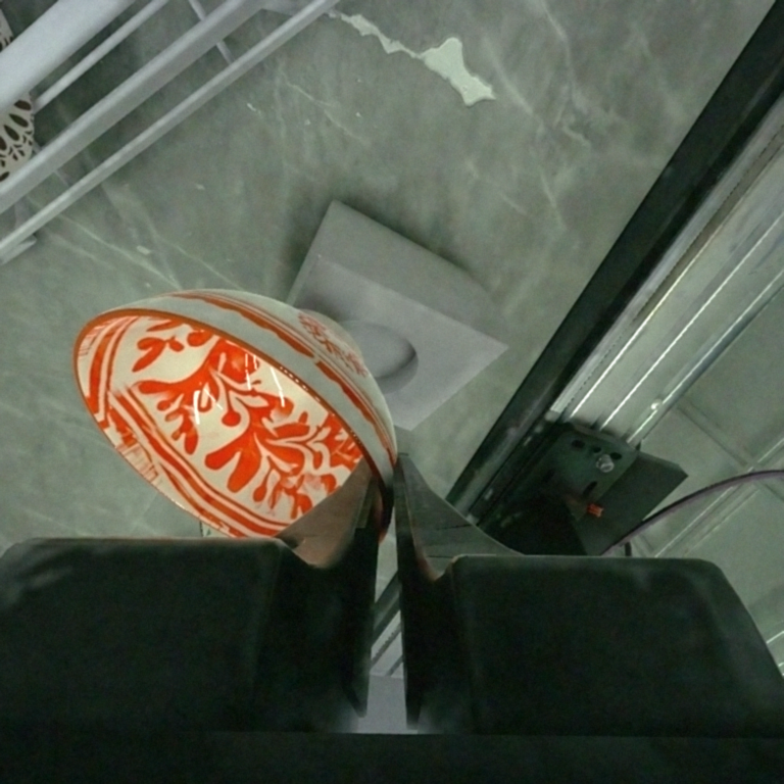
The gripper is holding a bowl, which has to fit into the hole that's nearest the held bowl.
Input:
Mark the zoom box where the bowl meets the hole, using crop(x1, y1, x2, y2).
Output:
crop(130, 170, 510, 550)
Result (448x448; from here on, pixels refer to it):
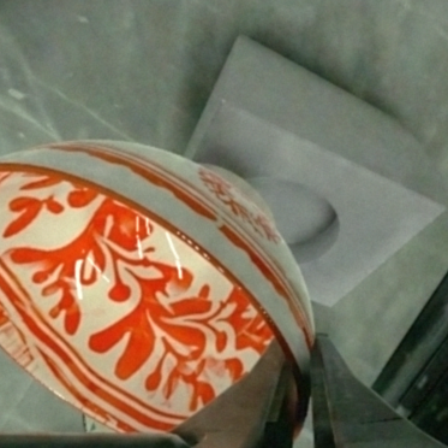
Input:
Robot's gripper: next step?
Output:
Tilt the bowl's tail end 19 deg right and 8 deg away from the camera, pivoting on its leading end. Move the bowl 20.7 mm right and 8.7 mm away from the camera. Then slide it straight in.
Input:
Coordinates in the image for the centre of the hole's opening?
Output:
x=272, y=226
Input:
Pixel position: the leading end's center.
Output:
x=219, y=219
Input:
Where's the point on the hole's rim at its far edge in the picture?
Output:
x=264, y=265
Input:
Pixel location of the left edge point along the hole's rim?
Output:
x=205, y=214
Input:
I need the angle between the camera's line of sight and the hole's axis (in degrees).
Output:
49 deg
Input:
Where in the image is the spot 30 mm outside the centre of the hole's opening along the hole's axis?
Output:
x=265, y=288
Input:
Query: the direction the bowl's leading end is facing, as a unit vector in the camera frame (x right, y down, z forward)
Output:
[0.34, -0.62, 0.71]
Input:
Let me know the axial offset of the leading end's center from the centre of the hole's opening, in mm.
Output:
8.5 mm
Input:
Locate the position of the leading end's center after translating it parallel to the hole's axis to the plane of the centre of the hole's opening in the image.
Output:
x=222, y=202
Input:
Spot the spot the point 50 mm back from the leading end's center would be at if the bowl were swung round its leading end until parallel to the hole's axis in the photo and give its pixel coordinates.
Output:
x=194, y=339
